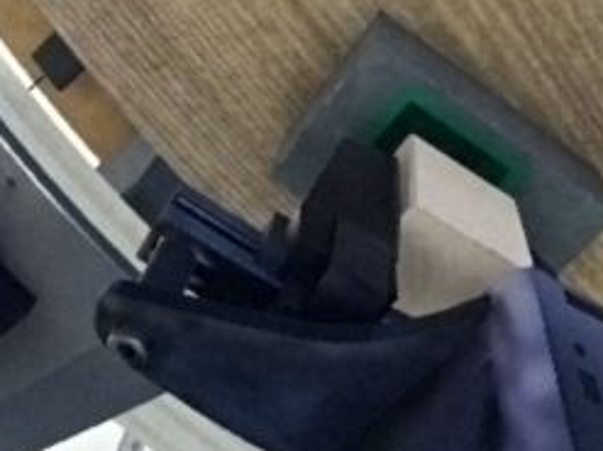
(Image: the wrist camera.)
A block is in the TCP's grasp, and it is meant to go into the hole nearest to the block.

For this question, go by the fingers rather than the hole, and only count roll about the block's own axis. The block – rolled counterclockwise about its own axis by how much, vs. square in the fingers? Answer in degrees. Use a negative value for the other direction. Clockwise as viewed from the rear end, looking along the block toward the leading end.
0
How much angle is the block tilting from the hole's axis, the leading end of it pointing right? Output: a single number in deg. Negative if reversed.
-1
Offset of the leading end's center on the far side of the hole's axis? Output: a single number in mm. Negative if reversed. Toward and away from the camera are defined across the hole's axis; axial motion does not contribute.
1.6
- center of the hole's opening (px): (423,180)
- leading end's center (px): (426,212)
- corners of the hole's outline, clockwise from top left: (409,99), (512,170), (436,251), (334,188)
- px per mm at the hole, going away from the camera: 3.5
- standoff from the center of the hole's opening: 12.1 mm
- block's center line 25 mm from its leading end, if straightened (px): (429,280)
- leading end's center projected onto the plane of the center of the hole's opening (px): (425,186)
